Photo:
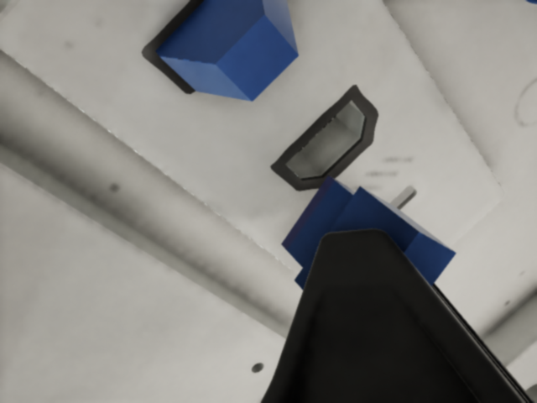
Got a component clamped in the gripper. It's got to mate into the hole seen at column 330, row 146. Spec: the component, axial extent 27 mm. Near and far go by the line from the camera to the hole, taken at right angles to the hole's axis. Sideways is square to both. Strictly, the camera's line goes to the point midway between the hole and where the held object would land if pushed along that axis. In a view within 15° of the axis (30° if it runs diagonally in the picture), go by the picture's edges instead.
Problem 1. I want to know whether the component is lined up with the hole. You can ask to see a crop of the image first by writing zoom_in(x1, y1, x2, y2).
zoom_in(130, 40, 420, 330)
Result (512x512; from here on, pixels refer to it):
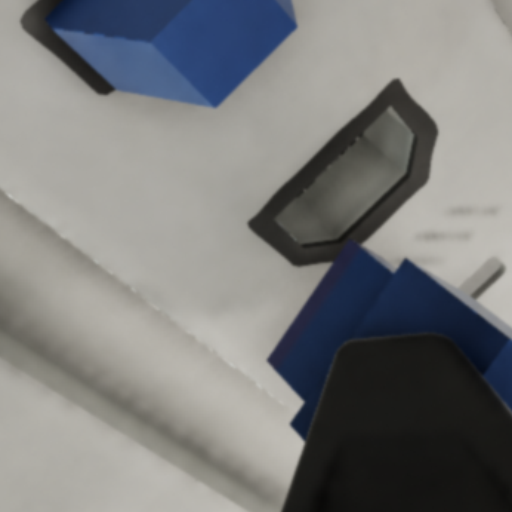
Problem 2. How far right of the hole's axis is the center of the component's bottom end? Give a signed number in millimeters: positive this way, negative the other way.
-11.6
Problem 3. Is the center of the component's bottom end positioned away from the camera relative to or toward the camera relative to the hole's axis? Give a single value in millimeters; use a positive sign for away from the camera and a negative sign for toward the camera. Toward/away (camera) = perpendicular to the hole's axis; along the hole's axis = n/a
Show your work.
Leading end at (330, 311), hole at (354, 187)
Gap along the axis ≈ 8.7 mm
Pushed straight in, it lands at (296, 271)
Its miss has a component of 23.5 px away from the camera
Scale that way ≈ 6.34 px/mm
Offset = 23.5 / 6.34 = 3.7 mm
Final answer: 3.7
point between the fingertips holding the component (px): (429, 369)
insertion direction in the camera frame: [-0.39, -0.53, 0.75]
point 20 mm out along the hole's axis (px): (446, 278)
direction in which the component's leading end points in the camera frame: [-0.46, -0.46, 0.75]
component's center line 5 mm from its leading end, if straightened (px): (350, 336)
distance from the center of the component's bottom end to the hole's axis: 12.2 mm
